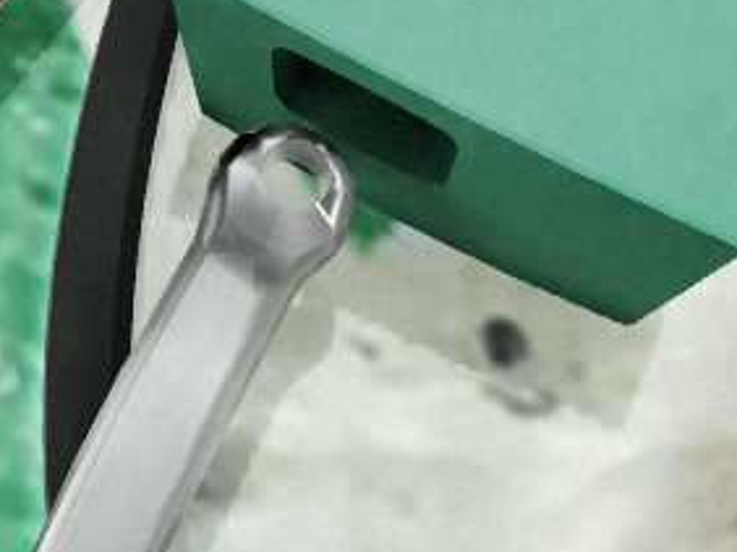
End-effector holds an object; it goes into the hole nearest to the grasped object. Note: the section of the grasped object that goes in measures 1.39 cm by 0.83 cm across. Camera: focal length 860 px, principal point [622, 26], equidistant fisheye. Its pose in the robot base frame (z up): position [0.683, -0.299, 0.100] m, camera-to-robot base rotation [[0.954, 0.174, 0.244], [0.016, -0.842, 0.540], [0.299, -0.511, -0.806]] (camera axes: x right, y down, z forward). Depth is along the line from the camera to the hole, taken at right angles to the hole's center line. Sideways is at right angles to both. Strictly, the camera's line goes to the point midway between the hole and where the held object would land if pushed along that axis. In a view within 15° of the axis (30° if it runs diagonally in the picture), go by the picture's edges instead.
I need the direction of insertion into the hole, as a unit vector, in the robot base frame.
[0.33, 0.95, 0.00]

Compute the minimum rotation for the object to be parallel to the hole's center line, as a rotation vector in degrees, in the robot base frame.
[-1, 0, 0]

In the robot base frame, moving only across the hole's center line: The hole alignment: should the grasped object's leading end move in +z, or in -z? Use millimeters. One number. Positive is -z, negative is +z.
-3.7

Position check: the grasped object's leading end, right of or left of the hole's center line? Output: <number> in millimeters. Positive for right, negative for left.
-2.6

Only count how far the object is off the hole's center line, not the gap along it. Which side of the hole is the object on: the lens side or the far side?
the far side

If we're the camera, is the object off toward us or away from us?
away from us

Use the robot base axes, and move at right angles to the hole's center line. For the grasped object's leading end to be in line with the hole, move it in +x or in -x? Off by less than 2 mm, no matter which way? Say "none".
+x

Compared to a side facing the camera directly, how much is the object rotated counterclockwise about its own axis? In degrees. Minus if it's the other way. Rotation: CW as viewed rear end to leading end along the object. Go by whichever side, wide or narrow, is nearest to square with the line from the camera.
+2

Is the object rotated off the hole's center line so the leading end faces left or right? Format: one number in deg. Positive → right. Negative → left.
0

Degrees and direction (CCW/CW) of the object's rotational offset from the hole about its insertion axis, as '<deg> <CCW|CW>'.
10 CW

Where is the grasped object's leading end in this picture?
[316, 141]

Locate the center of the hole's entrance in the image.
[360, 120]

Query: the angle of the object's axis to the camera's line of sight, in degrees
71°

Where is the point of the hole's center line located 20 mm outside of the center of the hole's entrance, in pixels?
[256, 304]

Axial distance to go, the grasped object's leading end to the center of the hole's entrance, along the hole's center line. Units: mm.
2.6 mm

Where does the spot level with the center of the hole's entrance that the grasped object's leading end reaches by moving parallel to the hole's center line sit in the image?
[329, 120]

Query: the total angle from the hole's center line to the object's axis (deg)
1°
